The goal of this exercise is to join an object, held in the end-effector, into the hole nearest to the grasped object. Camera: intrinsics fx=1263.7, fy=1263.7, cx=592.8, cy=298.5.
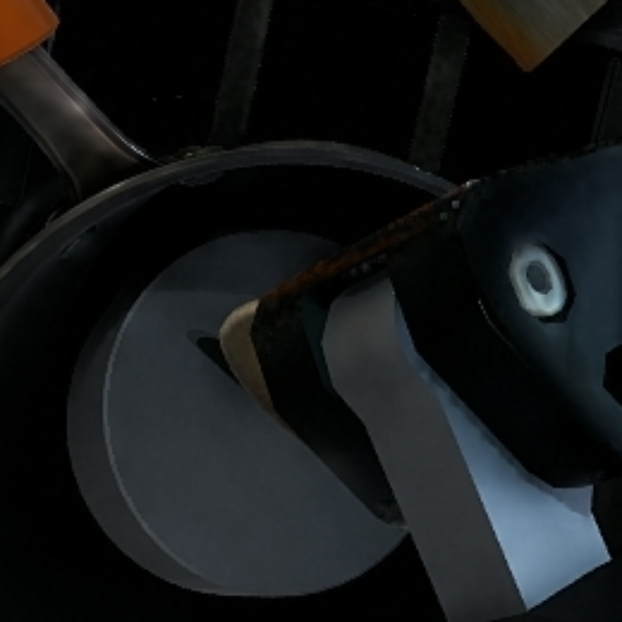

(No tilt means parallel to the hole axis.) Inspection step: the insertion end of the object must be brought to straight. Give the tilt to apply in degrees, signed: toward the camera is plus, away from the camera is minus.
-5°
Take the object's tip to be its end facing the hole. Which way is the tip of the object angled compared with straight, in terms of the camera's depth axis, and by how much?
Toward the camera, 5°
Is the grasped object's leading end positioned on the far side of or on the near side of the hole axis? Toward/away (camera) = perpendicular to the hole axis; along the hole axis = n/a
Near side
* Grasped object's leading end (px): [275, 410]
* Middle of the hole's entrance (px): [291, 408]
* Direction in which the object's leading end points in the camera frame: [-0.67, 0.20, 0.71]
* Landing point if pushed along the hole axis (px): [274, 410]
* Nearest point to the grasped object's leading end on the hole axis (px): [292, 408]
